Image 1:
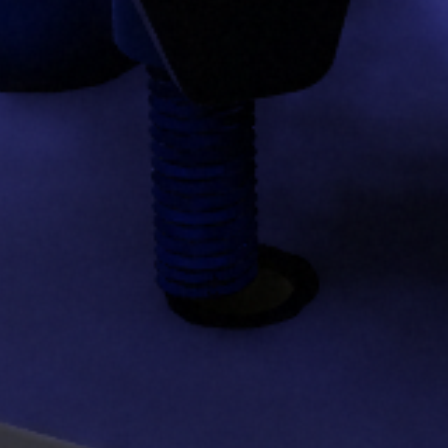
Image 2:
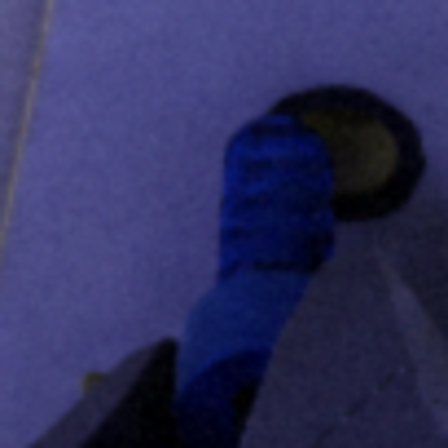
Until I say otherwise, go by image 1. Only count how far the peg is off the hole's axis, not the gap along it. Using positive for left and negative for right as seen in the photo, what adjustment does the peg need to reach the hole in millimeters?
-2.7 mm
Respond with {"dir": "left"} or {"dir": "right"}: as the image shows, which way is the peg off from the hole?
{"dir": "left"}
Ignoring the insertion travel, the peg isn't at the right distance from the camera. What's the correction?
Move it farther from the camera.
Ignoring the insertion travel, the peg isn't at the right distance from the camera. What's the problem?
It's too close to the camera.
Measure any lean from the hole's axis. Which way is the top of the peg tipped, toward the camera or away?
away
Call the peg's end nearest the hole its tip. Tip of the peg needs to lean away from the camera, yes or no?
Yes
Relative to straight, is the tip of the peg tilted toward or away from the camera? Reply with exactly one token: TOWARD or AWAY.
TOWARD
